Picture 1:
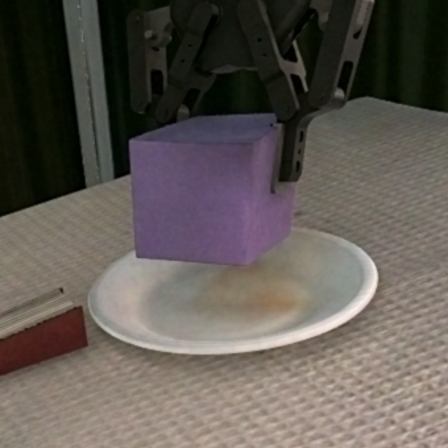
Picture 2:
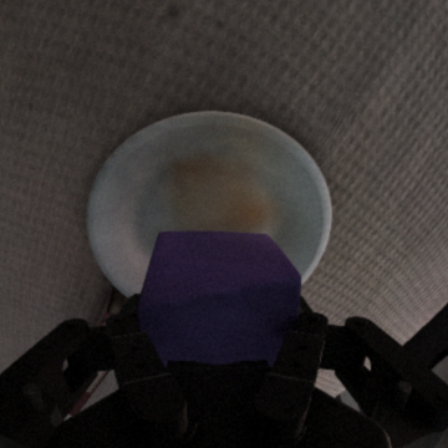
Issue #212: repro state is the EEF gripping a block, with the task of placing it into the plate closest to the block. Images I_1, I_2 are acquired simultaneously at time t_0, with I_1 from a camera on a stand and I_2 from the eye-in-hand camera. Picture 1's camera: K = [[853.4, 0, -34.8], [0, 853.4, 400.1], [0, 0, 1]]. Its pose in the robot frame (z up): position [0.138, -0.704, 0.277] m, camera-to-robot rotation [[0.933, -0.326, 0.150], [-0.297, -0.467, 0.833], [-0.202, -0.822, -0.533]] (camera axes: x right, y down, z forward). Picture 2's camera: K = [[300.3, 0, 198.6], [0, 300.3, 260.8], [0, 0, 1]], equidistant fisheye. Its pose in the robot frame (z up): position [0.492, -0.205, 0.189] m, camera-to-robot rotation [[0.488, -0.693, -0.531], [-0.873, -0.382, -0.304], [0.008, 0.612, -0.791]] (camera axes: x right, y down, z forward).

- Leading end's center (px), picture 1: (214, 246)
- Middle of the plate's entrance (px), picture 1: (221, 281)
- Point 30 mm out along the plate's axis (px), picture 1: (219, 237)
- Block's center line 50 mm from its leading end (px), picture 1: (213, 164)
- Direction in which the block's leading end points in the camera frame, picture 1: [0.14, 0.88, 0.46]
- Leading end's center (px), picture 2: (211, 280)
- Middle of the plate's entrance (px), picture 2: (207, 241)
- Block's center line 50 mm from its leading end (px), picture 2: (213, 337)
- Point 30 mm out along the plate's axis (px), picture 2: (208, 269)
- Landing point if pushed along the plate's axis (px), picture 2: (209, 253)
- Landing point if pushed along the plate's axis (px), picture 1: (216, 288)
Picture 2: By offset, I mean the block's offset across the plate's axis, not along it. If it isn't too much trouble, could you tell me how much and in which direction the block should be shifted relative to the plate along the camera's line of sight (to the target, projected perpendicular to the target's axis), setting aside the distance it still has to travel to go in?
10 mm toward the camera
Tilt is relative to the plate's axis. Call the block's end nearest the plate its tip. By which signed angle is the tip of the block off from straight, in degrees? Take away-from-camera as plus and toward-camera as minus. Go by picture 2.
+6.4°
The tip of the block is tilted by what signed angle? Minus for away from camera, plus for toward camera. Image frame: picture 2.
-6.4°
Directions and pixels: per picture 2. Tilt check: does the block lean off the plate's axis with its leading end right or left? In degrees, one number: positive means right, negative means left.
0.6
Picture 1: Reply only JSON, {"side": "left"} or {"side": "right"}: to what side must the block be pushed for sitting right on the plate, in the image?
{"side": "right"}
